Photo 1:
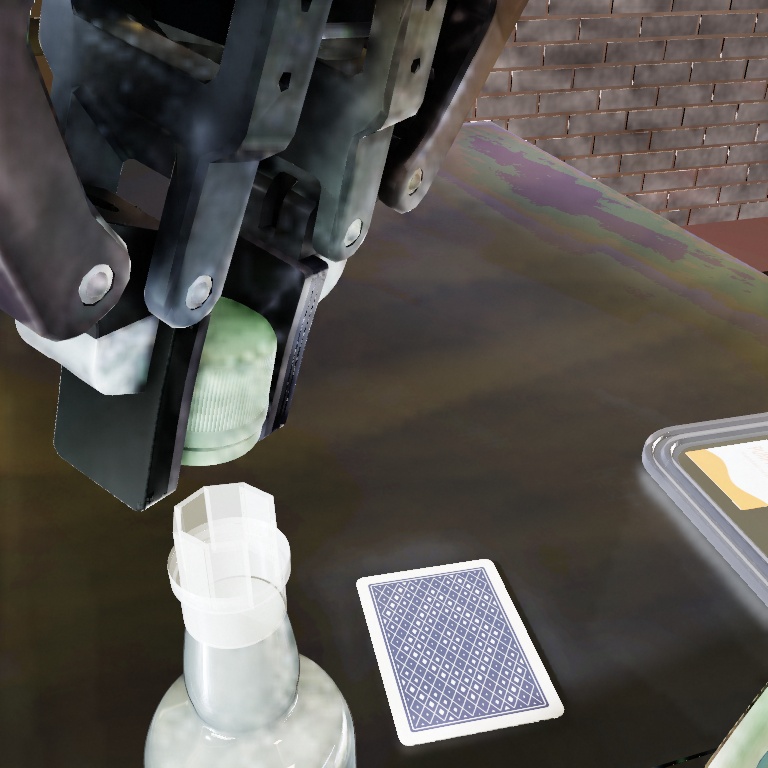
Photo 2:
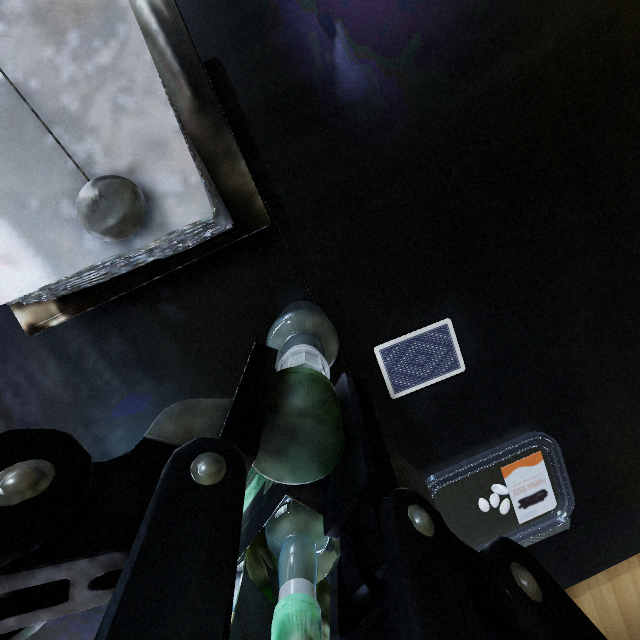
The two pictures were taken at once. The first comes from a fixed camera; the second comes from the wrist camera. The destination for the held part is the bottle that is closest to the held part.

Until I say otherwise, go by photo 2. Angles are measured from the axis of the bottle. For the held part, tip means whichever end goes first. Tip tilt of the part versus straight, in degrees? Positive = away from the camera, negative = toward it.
-13°
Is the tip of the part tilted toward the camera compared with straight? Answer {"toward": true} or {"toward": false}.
{"toward": true}
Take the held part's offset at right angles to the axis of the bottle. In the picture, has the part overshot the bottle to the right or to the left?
It has overshot to the left.
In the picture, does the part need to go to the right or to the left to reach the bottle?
It needs to go to the right.
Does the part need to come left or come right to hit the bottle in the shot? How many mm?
Right, 2 mm
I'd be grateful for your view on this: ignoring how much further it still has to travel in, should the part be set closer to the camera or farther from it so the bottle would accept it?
farther
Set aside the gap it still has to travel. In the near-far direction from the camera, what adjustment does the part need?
Move it farther from the camera.
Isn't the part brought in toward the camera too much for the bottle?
Yes
